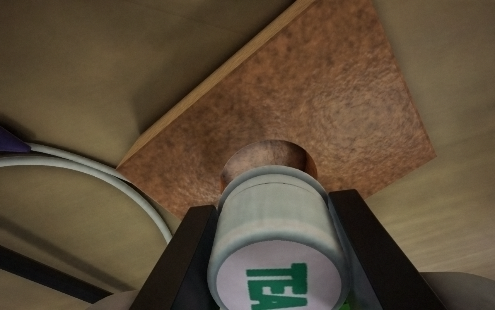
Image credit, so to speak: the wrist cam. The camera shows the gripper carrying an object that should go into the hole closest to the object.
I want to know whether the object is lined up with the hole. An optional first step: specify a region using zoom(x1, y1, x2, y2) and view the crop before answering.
zoom(140, 0, 430, 290)
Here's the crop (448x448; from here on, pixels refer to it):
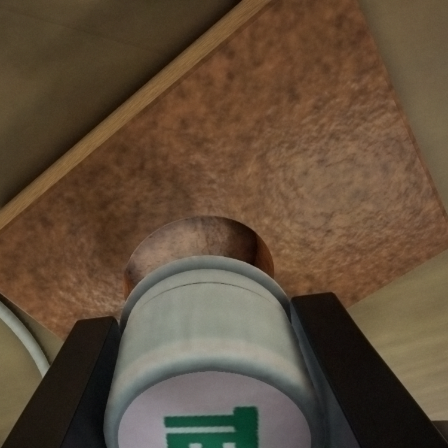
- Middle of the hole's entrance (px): (199, 285)
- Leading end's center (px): (206, 333)
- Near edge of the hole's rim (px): (181, 218)
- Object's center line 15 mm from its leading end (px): (210, 394)
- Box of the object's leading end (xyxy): [120, 255, 295, 398]
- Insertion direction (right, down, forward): [-0.09, -0.47, 0.88]
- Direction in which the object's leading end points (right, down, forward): [0.06, -0.40, 0.92]

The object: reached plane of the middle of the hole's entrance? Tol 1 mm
No
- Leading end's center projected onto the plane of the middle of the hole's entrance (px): (188, 266)
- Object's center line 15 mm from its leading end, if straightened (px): (224, 400)
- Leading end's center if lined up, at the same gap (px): (219, 353)

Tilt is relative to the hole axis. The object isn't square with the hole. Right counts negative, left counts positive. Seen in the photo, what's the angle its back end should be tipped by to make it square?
-7°

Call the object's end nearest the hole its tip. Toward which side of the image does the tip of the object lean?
Right

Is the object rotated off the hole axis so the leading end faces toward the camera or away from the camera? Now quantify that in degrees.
Away, 7°

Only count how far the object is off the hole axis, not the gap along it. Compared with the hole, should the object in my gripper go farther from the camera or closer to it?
It should go farther from the camera.
